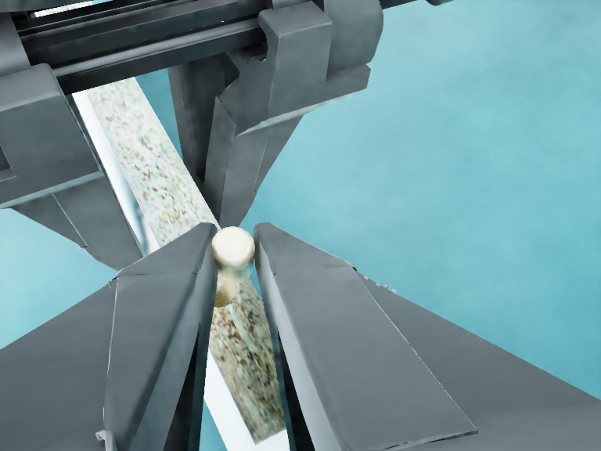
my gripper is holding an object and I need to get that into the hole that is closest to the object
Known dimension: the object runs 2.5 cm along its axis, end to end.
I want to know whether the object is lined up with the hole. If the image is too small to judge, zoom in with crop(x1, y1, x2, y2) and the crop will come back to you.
crop(100, 110, 350, 360)
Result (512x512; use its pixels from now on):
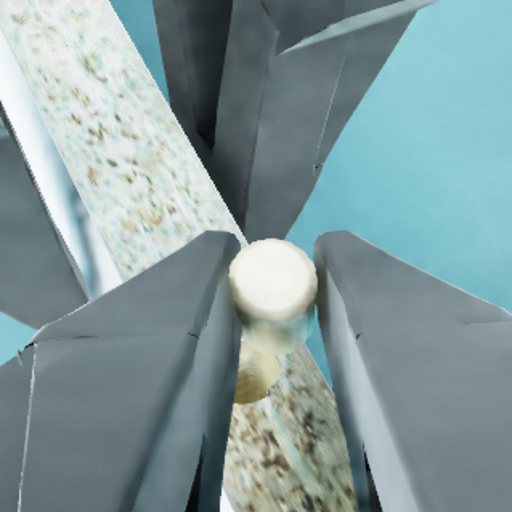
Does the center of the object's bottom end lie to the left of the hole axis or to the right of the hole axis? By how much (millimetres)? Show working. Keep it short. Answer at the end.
Lower end at [275, 322], hole at [244, 371]
Gap along the axis ≈ 8.7 mm
Pushed straight in, it lands at [277, 365]
Its miss has a component of 33.2 px to the right
Scale that way ≈ 8.98 px/mm
Offset = 33.2 / 8.98 = 3.7 mm
Answer: Right, 3.7 mm
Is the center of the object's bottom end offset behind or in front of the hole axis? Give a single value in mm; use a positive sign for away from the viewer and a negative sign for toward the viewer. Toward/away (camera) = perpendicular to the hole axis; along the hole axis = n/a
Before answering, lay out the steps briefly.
Lower end at [275, 322], hole at [244, 371]
Gap along the axis ≈ 8.7 mm
Pushed straight in, it lands at [277, 365]
Its miss has a component of 3.6 px away from the viewer
Scale that way ≈ 7.61 px/mm
Offset = 3.6 / 7.61 = 0.5 mm
Answer: 0.5
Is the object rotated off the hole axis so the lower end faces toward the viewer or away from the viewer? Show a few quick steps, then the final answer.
Lower end at [275, 322]
20 mm back along its center line: [273, 286]
If it were straight, that would be at [271, 204]
The difference has a component of 70.0 px toward the viewer
At about 8.6 px/mm, that's 70.0 / 8.6 = 8.1 mm
Its top leans asin(8.1 / 20) = 24° that way, so its lower end points away from the viewer
Answer: Away
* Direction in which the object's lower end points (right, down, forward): [-0.10, 0.24, 0.97]
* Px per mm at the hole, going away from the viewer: 7.6
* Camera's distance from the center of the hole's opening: 13.6 cm
